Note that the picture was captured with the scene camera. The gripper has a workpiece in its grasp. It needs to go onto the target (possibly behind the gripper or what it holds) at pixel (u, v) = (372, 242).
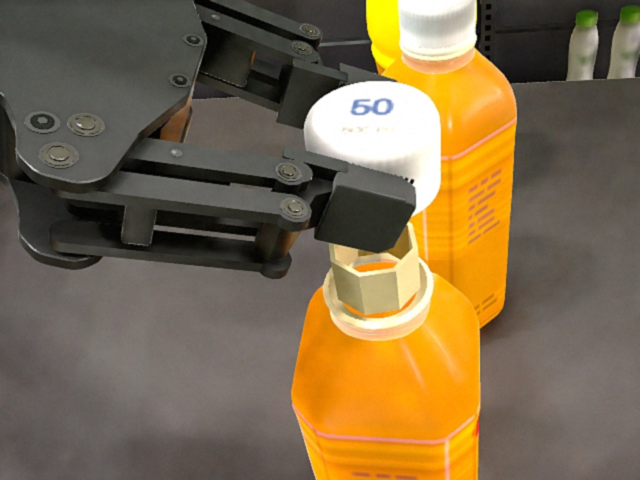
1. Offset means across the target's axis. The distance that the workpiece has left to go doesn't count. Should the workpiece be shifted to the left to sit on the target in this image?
Yes

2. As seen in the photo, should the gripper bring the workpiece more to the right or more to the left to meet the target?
It should bring it more to the left.

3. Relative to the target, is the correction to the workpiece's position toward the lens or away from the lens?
Away from the lens

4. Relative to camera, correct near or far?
Far
